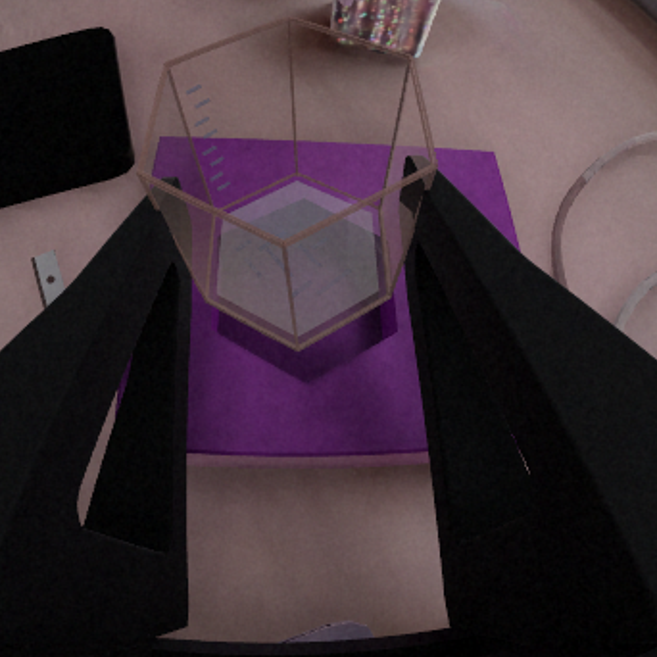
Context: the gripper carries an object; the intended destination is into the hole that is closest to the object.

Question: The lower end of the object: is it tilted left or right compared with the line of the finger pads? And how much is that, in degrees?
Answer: 0°
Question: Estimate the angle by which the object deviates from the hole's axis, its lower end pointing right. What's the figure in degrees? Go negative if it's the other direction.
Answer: 6
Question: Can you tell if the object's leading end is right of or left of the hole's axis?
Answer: left
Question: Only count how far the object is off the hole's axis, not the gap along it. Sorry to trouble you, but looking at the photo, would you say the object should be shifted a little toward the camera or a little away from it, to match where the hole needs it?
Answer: toward
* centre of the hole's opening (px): [304, 283]
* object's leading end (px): [297, 254]
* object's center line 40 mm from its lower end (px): [287, 122]
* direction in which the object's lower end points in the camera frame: [0.00, 0.58, 0.81]
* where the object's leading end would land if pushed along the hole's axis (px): [295, 268]
